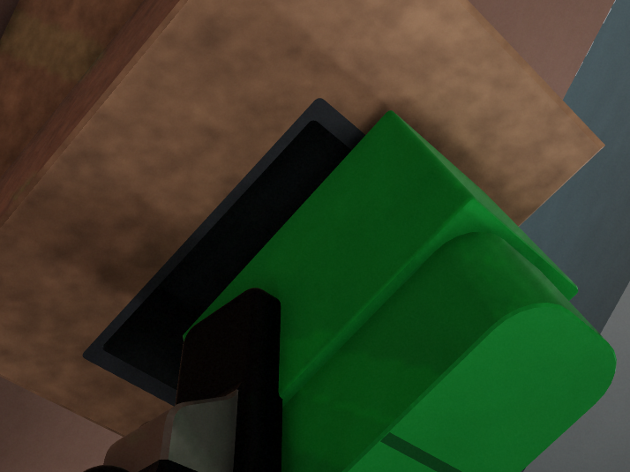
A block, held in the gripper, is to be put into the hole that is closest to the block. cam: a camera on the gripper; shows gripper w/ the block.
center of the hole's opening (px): [268, 284]
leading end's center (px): [335, 263]
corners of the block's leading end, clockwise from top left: [389, 107], [486, 193], [290, 394], [180, 336]
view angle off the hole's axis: 33.9 degrees
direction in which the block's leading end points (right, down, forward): [-0.28, -0.48, 0.83]
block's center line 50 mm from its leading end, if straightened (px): [395, 437]
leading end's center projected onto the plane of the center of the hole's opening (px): [331, 253]
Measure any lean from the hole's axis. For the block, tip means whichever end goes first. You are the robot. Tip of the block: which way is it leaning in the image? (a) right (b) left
b
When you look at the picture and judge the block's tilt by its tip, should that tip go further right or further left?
The tip should go further right.
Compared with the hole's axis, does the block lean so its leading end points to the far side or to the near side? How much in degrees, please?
near side, 2.3 degrees
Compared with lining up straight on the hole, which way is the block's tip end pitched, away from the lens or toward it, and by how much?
Toward the lens, 2.3°
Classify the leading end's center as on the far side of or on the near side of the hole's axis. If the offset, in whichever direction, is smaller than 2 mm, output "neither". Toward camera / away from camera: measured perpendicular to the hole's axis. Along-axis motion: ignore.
near side
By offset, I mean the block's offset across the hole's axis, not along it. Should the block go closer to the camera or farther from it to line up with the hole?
Farther
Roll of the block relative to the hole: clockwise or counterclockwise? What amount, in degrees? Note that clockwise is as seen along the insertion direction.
clockwise, 0.3 degrees
